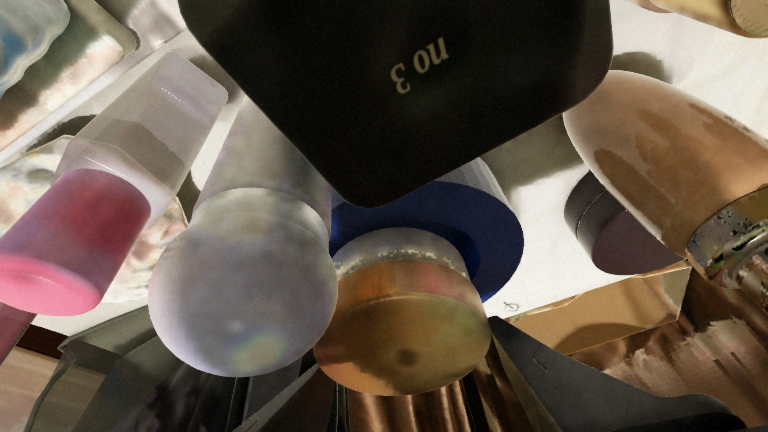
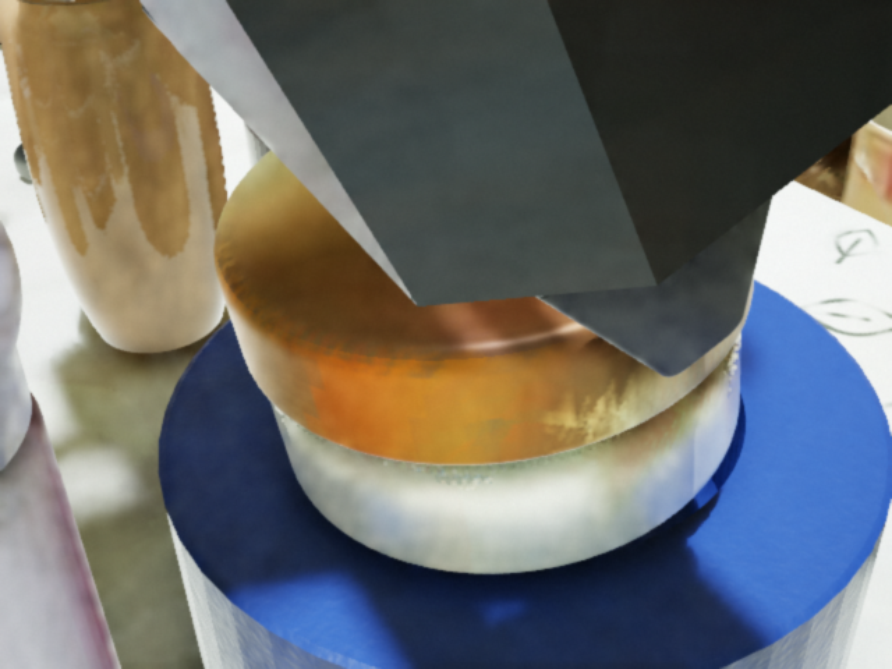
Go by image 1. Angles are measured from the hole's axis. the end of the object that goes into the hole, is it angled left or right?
right

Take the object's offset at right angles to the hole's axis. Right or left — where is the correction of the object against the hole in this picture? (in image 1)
Right

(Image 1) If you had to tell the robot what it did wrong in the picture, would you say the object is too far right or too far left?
I'd say it's too far left.

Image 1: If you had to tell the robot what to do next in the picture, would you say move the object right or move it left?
I'd say move it right.

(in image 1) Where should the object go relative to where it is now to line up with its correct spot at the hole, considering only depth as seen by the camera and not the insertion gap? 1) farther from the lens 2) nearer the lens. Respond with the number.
1

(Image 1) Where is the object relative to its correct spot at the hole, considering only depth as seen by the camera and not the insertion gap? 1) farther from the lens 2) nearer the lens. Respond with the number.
2

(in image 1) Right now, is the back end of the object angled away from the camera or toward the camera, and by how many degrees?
Toward the camera, 7.1 degrees

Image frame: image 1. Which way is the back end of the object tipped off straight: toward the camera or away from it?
The back end is tipped toward the camera.

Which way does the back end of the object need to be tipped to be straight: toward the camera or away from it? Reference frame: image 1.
The back end needs to be tipped away from the camera.
